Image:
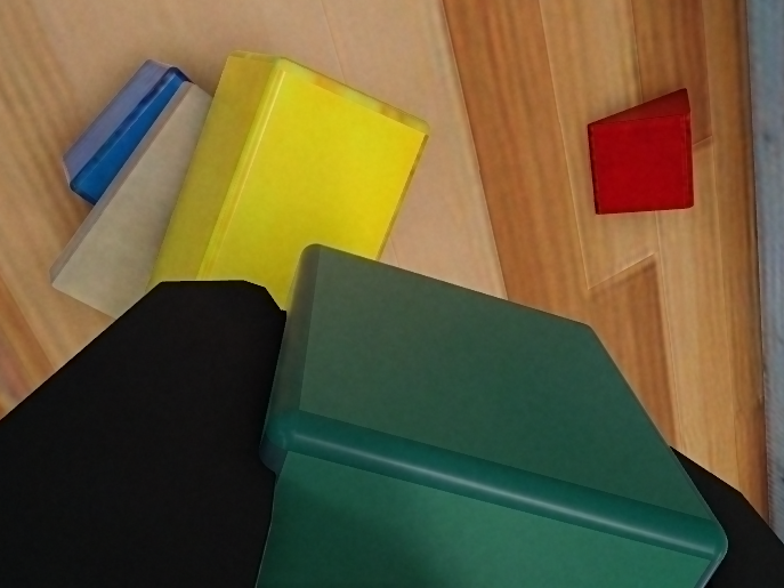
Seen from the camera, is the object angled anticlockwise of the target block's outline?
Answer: Yes

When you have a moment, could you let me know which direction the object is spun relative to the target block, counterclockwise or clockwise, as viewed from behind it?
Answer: Counterclockwise

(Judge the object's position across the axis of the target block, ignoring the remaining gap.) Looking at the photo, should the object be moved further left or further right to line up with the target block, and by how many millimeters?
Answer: Further right, 3.0 mm

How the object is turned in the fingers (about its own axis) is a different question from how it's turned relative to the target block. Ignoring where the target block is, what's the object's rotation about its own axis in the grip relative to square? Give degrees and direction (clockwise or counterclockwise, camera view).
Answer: 3° counterclockwise

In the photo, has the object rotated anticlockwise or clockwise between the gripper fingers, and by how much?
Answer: It has rotated 3° anticlockwise between the fingers.

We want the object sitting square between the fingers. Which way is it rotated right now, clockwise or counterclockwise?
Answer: Right now it's rotated counterclockwise, by 3°.

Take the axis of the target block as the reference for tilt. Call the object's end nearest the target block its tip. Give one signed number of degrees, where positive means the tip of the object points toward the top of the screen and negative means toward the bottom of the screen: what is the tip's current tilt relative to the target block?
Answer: 3

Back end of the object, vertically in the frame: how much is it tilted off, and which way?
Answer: 3°, down

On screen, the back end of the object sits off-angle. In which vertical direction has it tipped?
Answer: Down

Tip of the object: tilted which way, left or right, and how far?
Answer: 24° to the right
